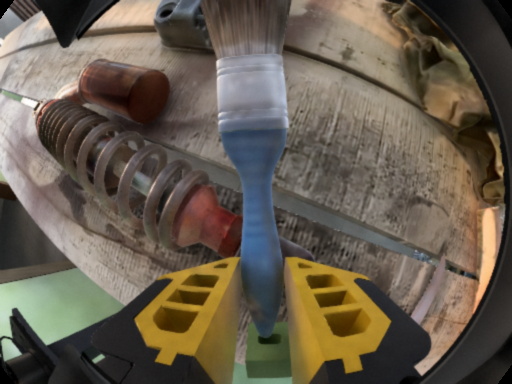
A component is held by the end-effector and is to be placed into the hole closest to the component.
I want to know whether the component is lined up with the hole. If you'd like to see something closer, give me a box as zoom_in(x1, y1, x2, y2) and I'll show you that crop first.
zoom_in(200, 270, 300, 370)
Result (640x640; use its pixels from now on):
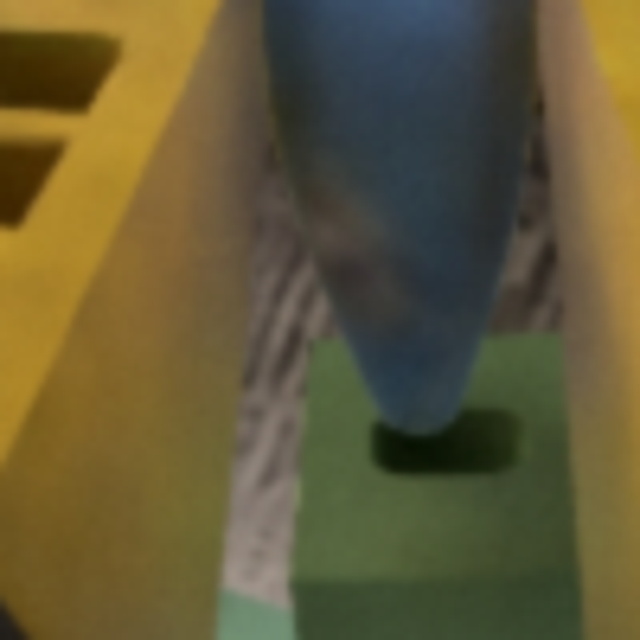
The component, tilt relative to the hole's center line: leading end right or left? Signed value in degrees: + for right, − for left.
+1.1
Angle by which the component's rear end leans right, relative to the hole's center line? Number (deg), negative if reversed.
-1.1
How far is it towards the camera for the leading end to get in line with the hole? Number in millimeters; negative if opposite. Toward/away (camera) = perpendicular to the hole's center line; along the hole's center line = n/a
-2
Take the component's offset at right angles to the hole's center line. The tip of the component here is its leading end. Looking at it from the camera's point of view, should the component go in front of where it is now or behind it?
behind
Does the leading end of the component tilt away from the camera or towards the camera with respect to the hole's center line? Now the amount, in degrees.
Towards, 3.9°
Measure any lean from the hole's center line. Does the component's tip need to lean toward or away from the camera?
It needs to lean away from the camera.
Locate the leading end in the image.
x=419, y=426
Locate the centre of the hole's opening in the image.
x=448, y=441
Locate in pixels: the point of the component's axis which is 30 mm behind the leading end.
x=404, y=155
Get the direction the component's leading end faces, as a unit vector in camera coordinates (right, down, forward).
[0.06, 0.99, 0.13]
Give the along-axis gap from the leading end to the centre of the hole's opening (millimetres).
5 mm
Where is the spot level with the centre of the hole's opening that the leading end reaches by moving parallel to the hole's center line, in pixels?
x=420, y=458
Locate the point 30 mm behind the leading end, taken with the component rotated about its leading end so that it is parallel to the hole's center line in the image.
x=412, y=171
